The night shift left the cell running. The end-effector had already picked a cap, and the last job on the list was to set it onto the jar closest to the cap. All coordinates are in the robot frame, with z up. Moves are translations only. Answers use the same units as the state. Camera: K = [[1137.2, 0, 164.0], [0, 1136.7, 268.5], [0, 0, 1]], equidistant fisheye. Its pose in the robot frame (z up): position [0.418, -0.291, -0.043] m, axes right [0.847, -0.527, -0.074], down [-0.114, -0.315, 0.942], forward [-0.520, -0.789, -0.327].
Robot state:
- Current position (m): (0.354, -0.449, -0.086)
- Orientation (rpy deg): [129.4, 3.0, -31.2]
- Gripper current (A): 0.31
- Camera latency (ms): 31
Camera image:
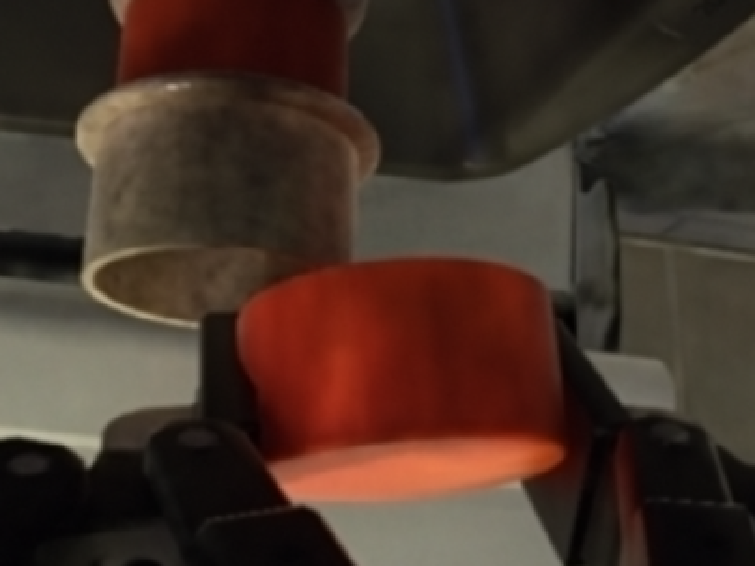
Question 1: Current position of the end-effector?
(0.354, -0.449, -0.086)
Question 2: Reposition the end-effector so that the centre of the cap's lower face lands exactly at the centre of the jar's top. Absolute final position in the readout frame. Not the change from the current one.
(0.331, -0.440, -0.089)
